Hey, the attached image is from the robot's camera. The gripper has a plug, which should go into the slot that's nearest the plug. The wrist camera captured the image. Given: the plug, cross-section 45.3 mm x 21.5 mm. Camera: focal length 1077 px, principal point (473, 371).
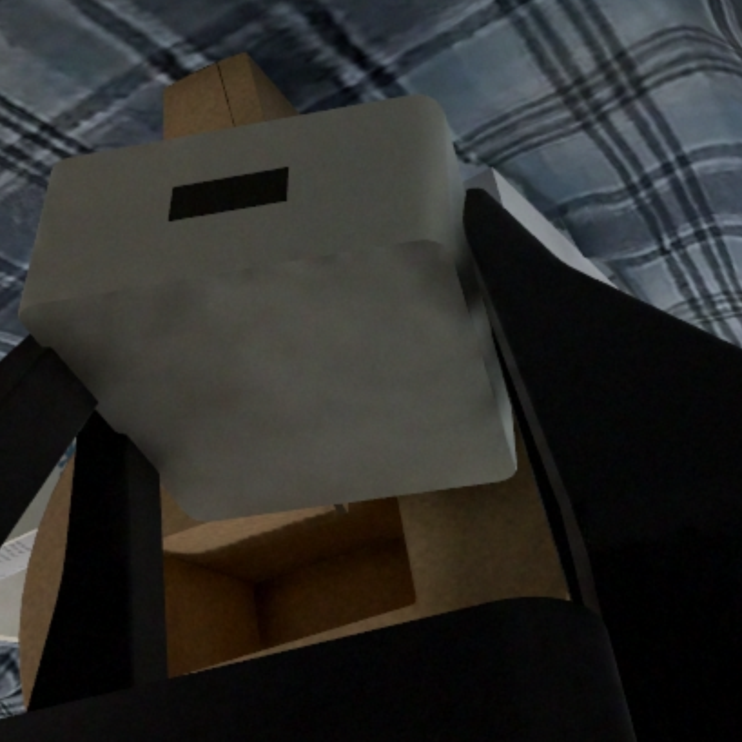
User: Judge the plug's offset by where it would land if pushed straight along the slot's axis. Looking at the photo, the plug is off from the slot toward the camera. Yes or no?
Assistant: Yes

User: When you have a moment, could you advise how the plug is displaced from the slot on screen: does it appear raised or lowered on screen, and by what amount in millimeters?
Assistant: Raised, 18.6 mm

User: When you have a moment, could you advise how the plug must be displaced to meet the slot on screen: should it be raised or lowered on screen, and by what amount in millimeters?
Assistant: Lowered, 18.6 mm

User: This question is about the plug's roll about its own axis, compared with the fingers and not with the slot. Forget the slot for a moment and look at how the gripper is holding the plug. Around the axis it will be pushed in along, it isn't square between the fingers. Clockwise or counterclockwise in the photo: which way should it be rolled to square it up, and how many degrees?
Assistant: counterclockwise, 7 degrees

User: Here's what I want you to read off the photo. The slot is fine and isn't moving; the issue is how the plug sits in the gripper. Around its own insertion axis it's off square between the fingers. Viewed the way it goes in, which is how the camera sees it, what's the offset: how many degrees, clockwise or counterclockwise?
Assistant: 7 degrees clockwise

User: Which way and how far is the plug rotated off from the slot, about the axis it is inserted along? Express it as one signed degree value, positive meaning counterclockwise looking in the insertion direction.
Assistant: -6°

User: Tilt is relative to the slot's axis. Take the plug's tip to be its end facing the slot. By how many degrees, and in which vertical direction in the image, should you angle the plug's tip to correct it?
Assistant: 16° up

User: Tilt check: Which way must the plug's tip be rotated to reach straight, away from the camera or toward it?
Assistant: The tip must be rotated 3° toward the camera.

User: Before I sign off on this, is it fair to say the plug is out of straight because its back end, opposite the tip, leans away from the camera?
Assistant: No
